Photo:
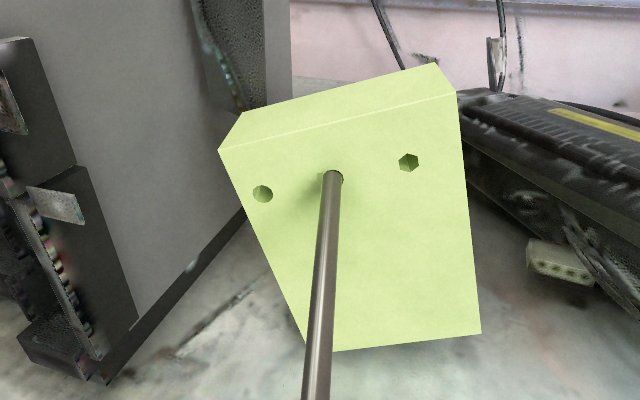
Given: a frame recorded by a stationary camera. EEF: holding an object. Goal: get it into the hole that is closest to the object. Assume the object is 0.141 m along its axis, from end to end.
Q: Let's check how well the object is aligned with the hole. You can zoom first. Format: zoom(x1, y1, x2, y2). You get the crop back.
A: zoom(270, 150, 400, 280)
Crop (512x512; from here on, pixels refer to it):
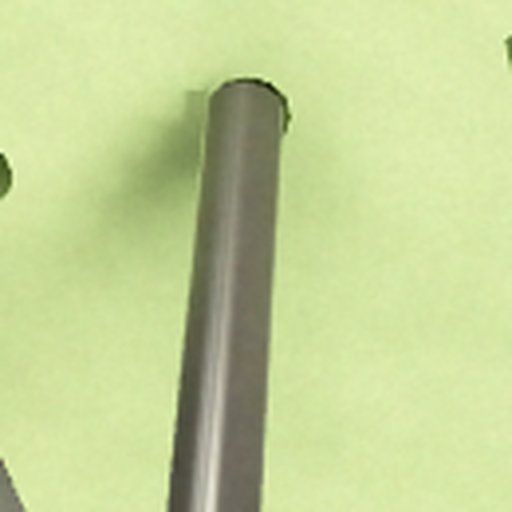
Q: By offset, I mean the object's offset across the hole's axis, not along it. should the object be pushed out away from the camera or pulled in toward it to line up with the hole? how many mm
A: pushed out away from the camera, 2 mm
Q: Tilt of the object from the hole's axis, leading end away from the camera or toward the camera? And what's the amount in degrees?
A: toward, 18°
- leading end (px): (244, 109)
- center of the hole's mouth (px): (247, 115)
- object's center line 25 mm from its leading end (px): (221, 410)
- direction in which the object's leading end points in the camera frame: [0.08, -0.77, 0.63]
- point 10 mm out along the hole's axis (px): (241, 187)
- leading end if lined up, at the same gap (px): (246, 129)
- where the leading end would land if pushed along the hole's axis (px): (245, 94)
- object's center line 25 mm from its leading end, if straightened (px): (225, 321)
